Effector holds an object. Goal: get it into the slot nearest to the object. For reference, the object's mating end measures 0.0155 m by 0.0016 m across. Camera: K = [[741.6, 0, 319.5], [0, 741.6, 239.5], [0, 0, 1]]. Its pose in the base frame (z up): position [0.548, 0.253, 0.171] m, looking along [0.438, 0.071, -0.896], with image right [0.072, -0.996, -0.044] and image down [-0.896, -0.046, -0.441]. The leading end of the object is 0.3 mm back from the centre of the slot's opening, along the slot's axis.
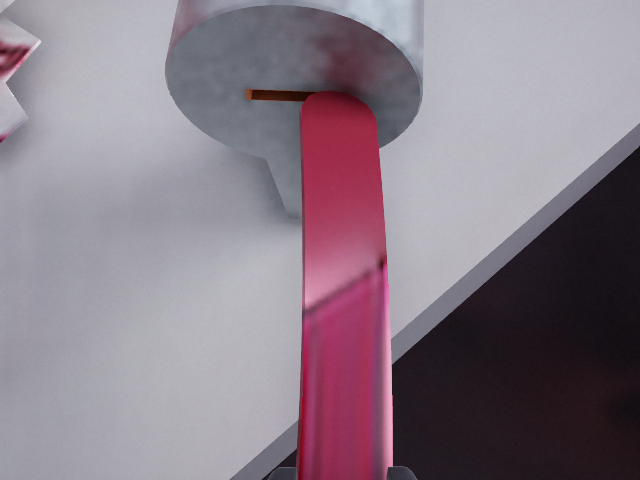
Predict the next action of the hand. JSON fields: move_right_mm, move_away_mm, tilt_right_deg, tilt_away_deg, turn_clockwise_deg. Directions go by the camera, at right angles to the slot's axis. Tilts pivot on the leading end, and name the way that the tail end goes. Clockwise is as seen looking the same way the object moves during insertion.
{"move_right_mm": -8.9, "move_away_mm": 2.4, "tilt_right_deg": -3, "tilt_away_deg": 1, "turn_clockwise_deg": -21}
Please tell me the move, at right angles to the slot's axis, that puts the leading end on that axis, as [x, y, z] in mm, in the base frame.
[0.0, 9.1, -1.4]
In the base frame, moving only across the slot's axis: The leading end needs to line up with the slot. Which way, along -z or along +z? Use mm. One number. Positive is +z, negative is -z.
-1
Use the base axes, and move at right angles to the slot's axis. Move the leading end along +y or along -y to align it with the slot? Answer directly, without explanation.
+y
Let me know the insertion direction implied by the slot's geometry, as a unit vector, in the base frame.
[1.00, 0.00, 0.00]
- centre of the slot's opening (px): (293, 96)
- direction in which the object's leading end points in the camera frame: [0.01, -0.90, 0.44]
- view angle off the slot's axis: 53°
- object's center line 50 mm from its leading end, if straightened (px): (320, 342)
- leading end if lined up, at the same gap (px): (293, 97)
